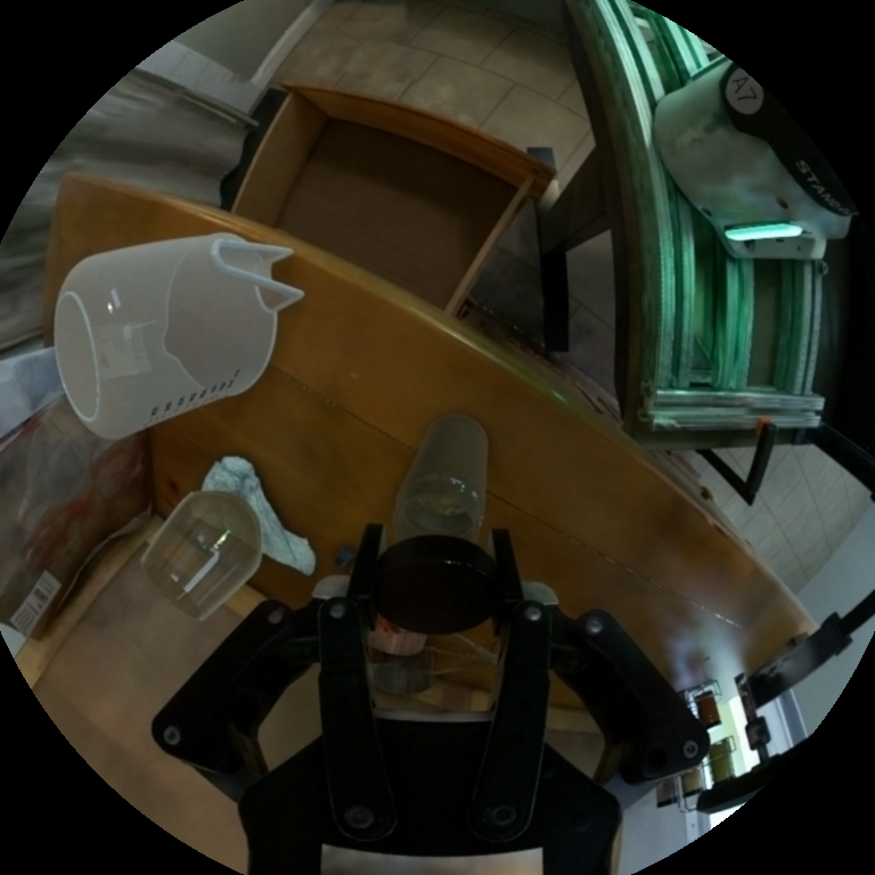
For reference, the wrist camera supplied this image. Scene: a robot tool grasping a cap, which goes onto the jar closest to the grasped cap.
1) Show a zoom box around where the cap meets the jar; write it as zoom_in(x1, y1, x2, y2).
zoom_in(350, 440, 580, 670)
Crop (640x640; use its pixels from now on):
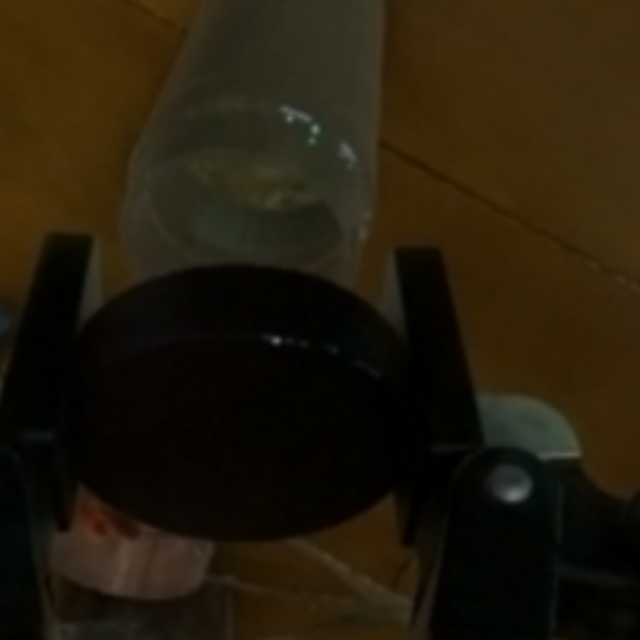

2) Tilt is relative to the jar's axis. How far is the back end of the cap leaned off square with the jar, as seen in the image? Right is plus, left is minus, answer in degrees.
7.8°

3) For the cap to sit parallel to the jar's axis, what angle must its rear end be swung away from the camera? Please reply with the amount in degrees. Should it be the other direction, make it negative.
1.5

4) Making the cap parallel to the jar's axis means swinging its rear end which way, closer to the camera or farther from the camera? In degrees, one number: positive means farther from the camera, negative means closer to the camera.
1.5

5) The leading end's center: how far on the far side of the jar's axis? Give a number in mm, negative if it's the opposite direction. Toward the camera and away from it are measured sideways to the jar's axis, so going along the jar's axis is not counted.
-2.7

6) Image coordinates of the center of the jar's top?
[237, 248]

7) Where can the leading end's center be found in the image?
[239, 384]

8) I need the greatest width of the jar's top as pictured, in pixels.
245 px

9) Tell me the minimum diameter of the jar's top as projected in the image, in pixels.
177 px

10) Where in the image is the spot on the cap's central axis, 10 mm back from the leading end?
[237, 444]

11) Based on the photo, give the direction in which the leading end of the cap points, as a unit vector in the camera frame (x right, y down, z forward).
[0.01, -0.43, 0.90]

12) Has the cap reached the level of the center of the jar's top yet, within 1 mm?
No

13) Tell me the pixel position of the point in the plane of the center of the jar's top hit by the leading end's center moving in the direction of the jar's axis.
[268, 242]
